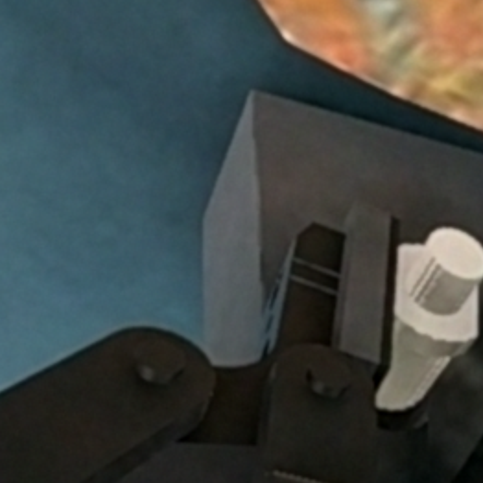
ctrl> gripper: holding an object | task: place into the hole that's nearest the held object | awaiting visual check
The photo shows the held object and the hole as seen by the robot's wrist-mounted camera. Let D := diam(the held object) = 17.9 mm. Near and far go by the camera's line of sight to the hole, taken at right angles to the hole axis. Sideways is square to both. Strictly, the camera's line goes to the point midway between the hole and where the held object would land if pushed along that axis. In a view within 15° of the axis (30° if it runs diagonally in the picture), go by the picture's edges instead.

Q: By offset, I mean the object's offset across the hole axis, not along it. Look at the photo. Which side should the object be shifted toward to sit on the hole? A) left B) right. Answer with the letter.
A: B

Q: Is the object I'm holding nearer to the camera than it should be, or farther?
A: It's nearer than it should be.

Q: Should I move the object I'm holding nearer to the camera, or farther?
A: I should move it farther.

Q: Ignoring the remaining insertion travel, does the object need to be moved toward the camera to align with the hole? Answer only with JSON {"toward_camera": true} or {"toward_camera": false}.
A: {"toward_camera": false}
